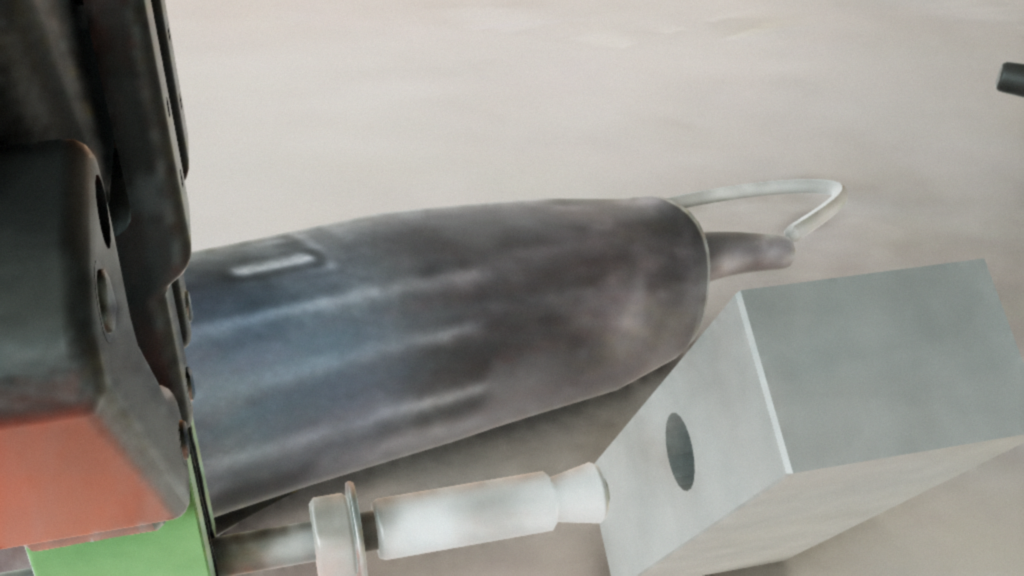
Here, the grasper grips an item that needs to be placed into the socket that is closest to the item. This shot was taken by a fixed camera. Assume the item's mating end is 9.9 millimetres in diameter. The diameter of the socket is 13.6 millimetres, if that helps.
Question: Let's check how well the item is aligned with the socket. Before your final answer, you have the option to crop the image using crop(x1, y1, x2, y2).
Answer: crop(390, 76, 890, 576)
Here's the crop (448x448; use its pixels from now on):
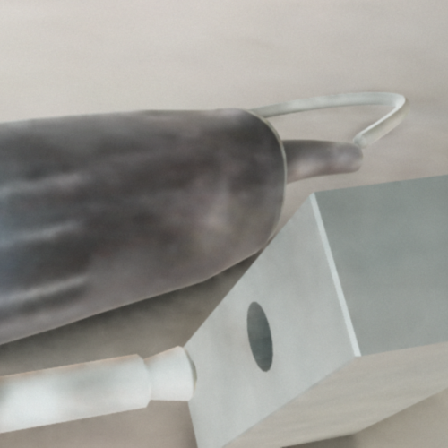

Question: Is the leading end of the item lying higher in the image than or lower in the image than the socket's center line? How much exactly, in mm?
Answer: Lower, 4.4 mm

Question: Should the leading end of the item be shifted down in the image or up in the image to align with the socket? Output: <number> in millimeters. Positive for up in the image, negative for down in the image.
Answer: 4.4

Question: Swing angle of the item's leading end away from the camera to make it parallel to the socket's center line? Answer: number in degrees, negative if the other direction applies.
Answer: 0.1

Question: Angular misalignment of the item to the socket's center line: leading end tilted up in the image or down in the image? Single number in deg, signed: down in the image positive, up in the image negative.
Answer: -0.3

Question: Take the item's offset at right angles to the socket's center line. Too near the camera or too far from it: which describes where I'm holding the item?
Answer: Too near the camera.

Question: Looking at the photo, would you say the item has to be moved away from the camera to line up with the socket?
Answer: Yes
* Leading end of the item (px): (193, 371)
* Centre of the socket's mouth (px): (259, 336)
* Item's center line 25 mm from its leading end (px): (59, 394)
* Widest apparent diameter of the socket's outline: 72 px
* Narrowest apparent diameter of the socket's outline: 23 px
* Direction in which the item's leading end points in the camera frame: [0.97, -0.13, 0.21]
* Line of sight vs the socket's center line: 71.0 deg
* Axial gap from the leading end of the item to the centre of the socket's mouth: 16.3 mm
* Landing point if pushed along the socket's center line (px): (276, 357)
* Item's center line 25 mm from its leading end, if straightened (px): (59, 393)
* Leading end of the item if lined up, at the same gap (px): (179, 349)
